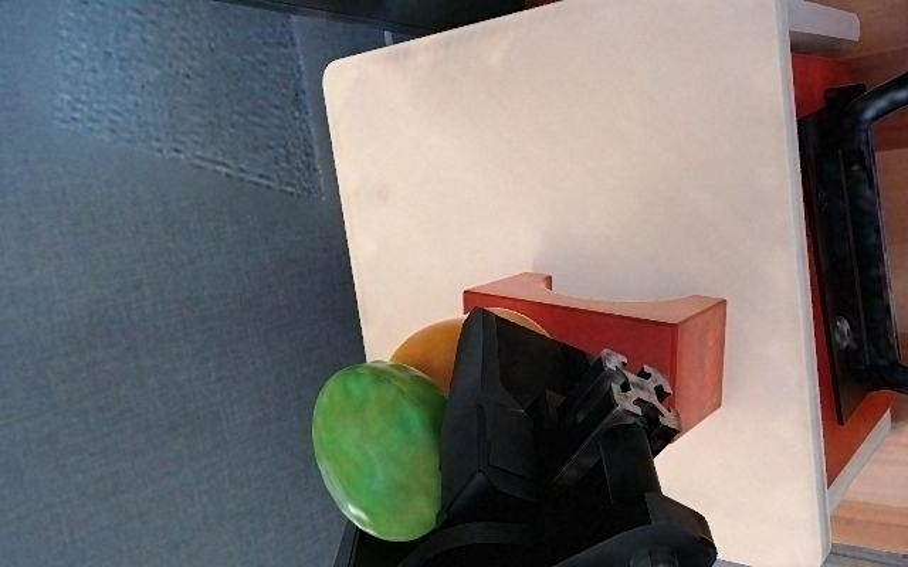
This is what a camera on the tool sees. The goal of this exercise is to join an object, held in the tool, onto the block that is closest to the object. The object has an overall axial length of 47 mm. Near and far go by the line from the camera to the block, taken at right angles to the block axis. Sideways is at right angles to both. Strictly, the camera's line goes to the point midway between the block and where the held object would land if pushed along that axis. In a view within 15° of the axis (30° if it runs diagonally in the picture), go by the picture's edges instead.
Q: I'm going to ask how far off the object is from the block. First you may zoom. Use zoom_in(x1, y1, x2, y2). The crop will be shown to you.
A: zoom_in(230, 37, 760, 567)
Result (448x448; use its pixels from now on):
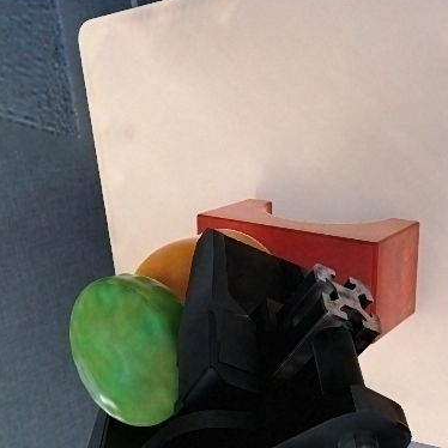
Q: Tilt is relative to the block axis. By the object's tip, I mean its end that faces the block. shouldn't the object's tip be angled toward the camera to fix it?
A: yes
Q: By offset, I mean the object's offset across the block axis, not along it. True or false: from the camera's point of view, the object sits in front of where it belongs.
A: True
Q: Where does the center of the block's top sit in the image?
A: (276, 274)
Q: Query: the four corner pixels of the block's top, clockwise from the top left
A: (194, 213), (377, 242), (373, 347), (196, 300)
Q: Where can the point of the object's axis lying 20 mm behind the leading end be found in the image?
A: (185, 321)
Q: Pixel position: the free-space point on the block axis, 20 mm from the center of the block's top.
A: (237, 293)
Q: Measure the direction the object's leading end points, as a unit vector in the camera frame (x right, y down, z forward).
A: [0.58, -0.17, 0.79]
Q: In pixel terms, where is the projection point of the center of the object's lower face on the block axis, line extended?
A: (222, 300)
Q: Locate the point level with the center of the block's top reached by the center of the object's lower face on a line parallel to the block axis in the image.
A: (284, 272)
